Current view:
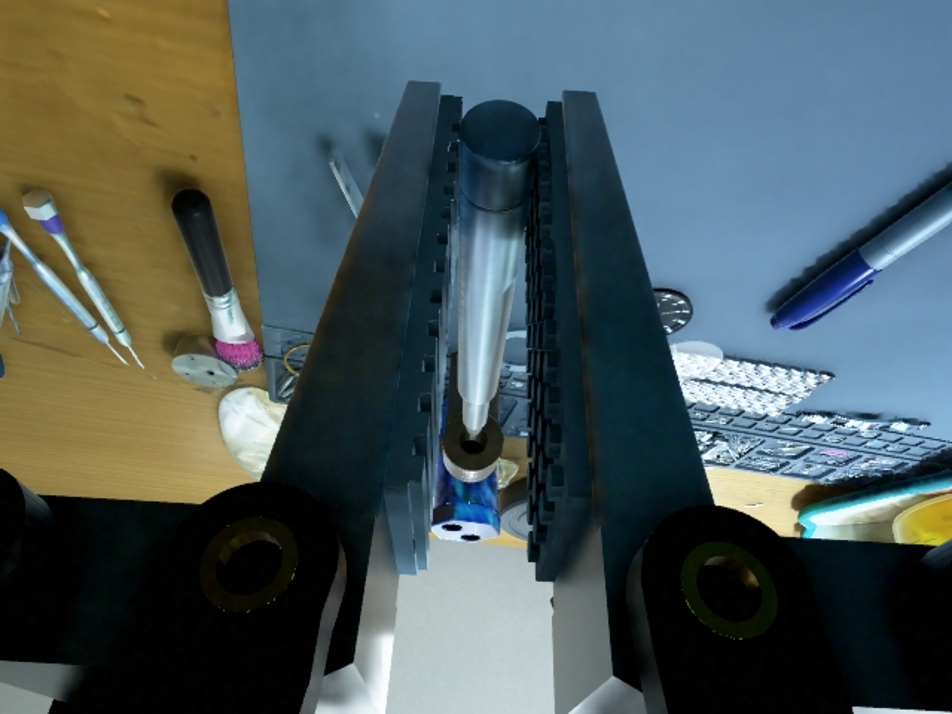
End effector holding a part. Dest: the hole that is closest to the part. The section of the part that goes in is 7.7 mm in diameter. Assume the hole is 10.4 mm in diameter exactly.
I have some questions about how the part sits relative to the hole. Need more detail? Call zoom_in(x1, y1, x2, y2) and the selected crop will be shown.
zoom_in(400, 340, 550, 490)
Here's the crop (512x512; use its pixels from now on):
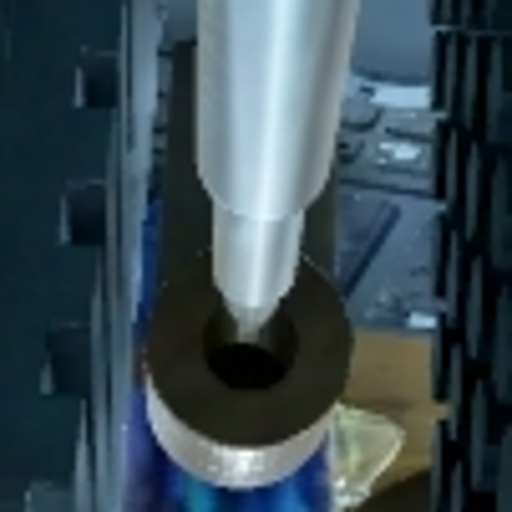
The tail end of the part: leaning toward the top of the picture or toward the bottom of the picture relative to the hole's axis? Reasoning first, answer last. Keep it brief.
Leading end at (249, 324)
50 mm back along its center line: (265, 140)
If it were straight, that would be at (274, 186)
The difference has a component of 46.1 px toward the top of the picture
At about 12.35 px/mm, that's 46.1 / 12.35 = 3.7 mm
Its tail end leans asin(3.7 / 50) = 4° that way, so its leading end points toward the bottom of the picture
Final answer: Up
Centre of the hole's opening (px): (249, 342)
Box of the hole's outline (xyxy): [202, 295, 297, 390]
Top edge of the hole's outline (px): (249, 295)
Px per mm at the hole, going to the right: 9.2
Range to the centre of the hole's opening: 22.7 cm
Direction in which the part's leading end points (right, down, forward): [-0.03, 0.40, 0.91]
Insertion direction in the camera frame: [-0.04, 0.33, 0.94]
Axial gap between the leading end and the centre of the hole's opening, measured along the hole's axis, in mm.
Can't tell exactly when looking along the axis: probably 12 to 35 mm. A look from the side would help.
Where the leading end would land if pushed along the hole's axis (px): (243, 356)
